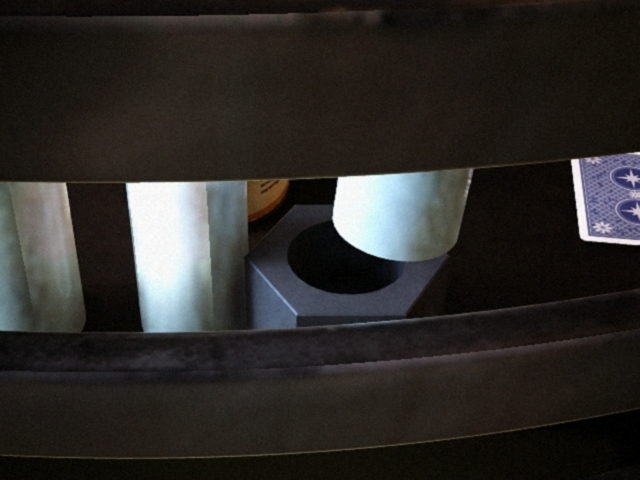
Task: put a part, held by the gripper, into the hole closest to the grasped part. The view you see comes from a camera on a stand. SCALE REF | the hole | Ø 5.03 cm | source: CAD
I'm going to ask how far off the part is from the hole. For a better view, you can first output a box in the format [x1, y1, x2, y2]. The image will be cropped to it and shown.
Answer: [190, 130, 530, 470]
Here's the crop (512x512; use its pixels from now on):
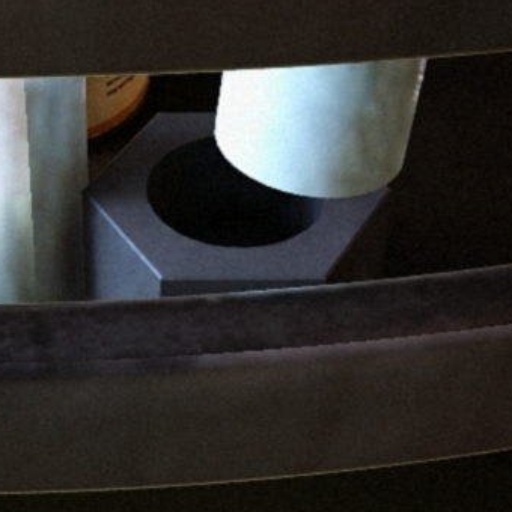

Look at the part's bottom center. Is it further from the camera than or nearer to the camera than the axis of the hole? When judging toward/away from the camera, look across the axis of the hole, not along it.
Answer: Nearer

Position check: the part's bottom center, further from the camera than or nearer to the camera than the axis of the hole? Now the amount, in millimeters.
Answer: 18.8 mm nearer

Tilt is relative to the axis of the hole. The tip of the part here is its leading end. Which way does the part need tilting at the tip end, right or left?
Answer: Right

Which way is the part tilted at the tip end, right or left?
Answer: Left

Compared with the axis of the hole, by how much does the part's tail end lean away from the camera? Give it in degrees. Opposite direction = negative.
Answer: 2.7

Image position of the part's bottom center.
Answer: (309, 140)

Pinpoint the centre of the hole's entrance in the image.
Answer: (237, 188)

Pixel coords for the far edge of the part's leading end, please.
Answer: (310, 90)

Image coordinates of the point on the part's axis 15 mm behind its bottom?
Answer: (319, 91)

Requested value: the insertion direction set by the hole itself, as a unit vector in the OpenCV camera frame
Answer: [-0.02, 0.79, 0.61]

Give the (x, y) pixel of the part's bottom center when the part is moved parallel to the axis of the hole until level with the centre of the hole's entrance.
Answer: (302, 236)

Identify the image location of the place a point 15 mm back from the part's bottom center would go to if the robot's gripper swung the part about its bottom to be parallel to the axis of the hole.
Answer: (313, 92)
